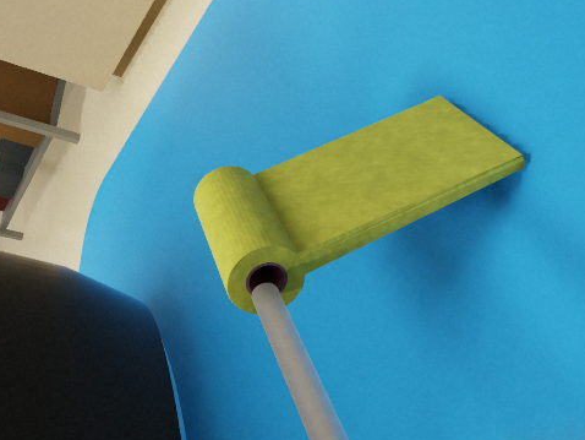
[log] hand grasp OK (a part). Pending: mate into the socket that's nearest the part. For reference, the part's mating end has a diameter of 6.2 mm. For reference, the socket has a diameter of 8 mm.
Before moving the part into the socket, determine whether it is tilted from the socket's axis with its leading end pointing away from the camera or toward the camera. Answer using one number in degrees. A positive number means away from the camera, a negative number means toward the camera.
0

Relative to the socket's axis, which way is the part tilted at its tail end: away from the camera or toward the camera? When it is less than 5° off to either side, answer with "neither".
neither

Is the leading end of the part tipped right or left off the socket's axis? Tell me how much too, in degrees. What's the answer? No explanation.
0°

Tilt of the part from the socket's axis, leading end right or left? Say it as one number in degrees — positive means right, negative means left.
0

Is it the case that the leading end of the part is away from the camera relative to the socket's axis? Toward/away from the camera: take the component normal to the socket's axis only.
yes

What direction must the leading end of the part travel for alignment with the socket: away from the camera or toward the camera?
toward
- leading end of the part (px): [264, 293]
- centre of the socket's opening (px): [266, 280]
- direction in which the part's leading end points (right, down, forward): [-0.27, -0.47, 0.84]
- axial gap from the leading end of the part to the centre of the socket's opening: 1 mm
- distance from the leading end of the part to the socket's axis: 2 mm
